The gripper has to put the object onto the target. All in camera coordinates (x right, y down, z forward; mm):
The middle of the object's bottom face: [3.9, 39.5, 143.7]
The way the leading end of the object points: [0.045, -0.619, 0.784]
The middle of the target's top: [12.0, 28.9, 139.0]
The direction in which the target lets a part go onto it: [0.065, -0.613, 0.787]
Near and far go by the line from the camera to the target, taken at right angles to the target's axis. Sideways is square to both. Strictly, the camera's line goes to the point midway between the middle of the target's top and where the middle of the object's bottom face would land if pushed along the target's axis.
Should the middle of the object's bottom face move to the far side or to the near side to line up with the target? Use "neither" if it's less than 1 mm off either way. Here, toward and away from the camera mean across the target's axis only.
Near side
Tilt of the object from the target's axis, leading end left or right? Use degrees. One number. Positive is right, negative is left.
-1.1
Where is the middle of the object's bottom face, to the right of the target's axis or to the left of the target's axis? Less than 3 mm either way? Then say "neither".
Left
